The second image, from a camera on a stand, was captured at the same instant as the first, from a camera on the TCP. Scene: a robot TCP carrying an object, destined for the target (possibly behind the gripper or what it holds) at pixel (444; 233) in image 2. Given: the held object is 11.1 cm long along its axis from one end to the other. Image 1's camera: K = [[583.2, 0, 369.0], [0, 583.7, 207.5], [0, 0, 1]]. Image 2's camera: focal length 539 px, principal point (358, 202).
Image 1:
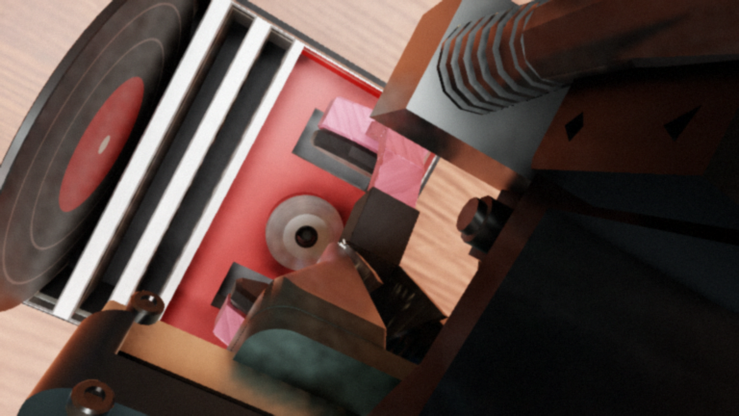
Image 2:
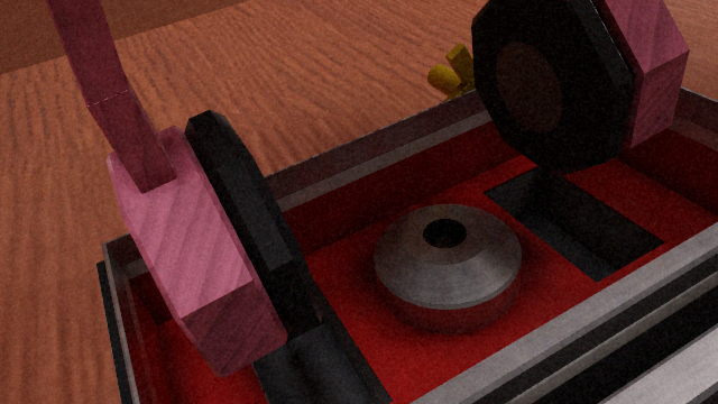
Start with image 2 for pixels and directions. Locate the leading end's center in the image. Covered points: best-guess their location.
(419, 220)
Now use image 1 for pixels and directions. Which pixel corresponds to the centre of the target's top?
(306, 236)
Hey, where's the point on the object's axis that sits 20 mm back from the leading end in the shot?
(320, 234)
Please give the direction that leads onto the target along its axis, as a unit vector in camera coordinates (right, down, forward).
[-0.20, -0.18, 0.96]
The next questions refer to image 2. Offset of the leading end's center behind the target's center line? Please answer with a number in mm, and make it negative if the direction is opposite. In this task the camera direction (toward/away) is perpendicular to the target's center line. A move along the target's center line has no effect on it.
-3.4
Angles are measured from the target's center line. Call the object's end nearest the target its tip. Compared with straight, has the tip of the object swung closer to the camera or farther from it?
farther
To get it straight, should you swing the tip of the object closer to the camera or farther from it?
closer
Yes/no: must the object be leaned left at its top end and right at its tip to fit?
no
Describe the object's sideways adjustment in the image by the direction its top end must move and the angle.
Right, 2.3°
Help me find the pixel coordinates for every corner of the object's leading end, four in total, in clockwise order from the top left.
(198, 300), (562, 110), (624, 145), (225, 369)
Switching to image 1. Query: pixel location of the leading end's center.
(314, 228)
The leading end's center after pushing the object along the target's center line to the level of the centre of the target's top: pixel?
(313, 224)
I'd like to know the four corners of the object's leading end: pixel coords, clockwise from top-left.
(349, 113), (389, 135), (280, 341), (239, 322)
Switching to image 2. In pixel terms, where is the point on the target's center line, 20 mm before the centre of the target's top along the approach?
(440, 169)
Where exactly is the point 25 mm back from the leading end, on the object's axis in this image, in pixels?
(406, 137)
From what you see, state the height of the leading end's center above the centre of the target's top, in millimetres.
8.1
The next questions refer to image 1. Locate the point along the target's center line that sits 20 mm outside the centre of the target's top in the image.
(310, 247)
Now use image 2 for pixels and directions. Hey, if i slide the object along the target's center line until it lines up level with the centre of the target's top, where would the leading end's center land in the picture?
(422, 244)
